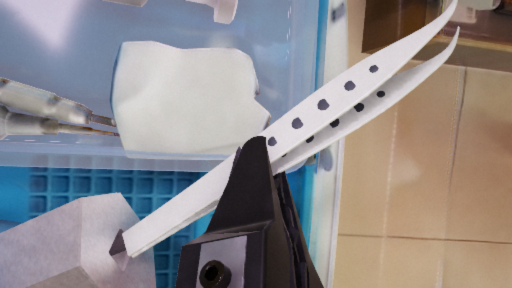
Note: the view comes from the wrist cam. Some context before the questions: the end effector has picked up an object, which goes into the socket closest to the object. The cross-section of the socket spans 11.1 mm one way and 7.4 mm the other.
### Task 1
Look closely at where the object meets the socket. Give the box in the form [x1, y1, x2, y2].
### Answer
[80, 128, 240, 288]
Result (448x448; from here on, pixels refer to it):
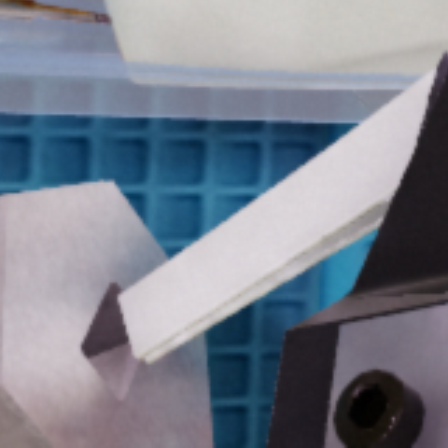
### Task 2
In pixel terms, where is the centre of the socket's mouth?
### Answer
(117, 339)
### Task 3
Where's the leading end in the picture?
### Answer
(134, 329)
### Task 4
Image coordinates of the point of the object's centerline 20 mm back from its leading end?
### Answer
(300, 221)
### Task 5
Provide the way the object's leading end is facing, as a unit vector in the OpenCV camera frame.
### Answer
[-0.83, 0.55, 0.08]
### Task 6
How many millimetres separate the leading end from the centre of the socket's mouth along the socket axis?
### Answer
2 mm
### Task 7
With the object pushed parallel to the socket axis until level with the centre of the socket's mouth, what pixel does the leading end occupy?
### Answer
(116, 336)
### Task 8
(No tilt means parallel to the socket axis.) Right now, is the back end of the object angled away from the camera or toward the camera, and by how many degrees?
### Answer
Away from the camera, 5 degrees
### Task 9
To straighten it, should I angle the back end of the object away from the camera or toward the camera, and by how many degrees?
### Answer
Toward the camera, 5 degrees
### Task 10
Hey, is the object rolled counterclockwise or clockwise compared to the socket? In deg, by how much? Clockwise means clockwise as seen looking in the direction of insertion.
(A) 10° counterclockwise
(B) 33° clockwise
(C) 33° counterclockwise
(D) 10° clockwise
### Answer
C
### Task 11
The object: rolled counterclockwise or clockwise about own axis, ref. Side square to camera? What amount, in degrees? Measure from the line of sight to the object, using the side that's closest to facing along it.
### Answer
33° clockwise
